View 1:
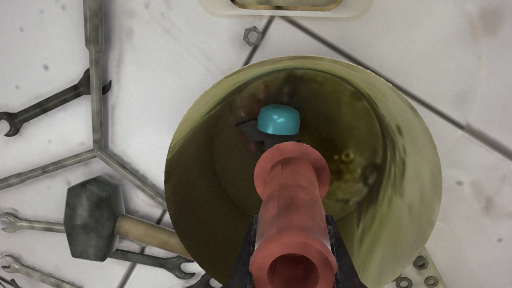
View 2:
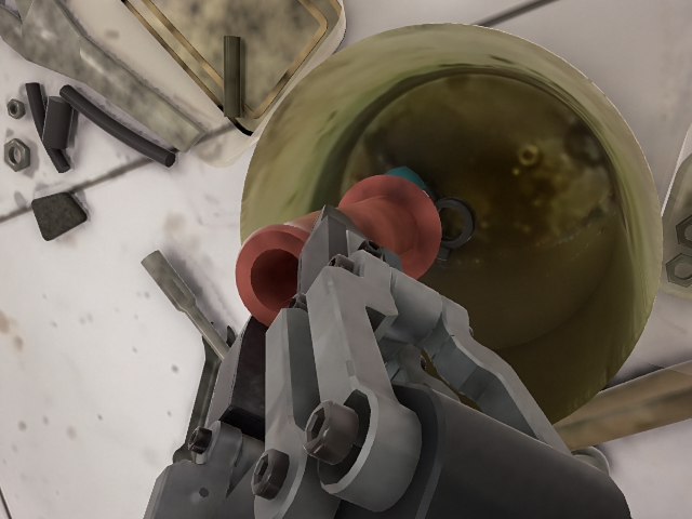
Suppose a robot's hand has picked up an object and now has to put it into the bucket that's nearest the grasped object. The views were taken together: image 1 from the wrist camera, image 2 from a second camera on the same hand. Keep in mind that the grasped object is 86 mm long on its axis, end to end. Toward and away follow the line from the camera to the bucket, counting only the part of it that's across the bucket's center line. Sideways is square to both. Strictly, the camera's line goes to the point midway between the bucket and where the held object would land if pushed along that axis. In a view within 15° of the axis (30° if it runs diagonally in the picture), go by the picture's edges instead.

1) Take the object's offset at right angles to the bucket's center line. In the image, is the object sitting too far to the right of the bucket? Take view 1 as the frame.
No

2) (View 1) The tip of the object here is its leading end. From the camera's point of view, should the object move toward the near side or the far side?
Toward the far side.

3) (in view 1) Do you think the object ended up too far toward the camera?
Yes
